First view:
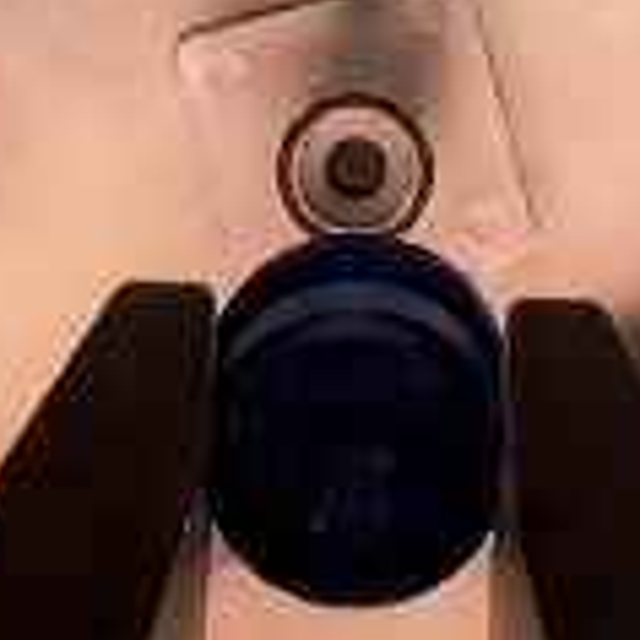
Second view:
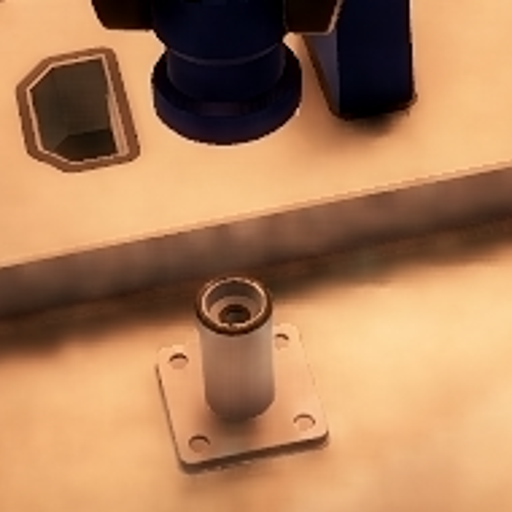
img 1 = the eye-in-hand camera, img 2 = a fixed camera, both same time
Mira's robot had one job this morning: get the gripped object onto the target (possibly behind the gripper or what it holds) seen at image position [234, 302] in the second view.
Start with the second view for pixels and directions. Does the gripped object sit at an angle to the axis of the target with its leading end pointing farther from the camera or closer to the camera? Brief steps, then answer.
Leading end at [227, 100]
10 mm back along its center line: [222, 5]
If it were straight, that would be at [221, 10]
The difference has a component of 4.8 px farther from the camera
At about 7.14 px/mm, that's 4.8 / 7.14 = 0.7 mm
Its rear end leans asin(0.7 / 10) = 4° that way, so its leading end points closer to the camera
Final answer: closer

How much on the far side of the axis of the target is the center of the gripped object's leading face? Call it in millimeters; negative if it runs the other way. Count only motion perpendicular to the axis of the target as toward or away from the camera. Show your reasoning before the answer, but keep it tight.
Leading end at [227, 100], target at [234, 302]
Gap along the axis ≈ 20.0 mm
Pushed straight on, it lands at [236, 248]
Its miss has a component of 53.7 px farther from the camera
Scale that way ≈ 6.89 px/mm
Offset = 53.7 / 6.89 = 7.8 mm
Final answer: 7.8

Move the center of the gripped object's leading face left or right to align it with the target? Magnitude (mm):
0.7 mm left
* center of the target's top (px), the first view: [355, 172]
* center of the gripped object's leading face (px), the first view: [357, 381]
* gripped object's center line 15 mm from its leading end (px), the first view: [354, 464]
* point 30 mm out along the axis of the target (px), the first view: [352, 241]
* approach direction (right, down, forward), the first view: [0.00, -0.17, 0.98]
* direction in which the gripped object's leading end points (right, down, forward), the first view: [0.01, -0.24, 0.97]
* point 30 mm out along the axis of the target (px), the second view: [218, 68]
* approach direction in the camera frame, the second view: [0.07, 0.50, 0.86]
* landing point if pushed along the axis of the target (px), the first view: [358, 318]

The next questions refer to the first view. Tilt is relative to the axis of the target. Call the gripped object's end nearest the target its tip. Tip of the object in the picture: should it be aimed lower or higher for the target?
lower

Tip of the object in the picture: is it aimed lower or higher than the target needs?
higher

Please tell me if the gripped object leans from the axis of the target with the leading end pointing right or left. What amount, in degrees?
0°
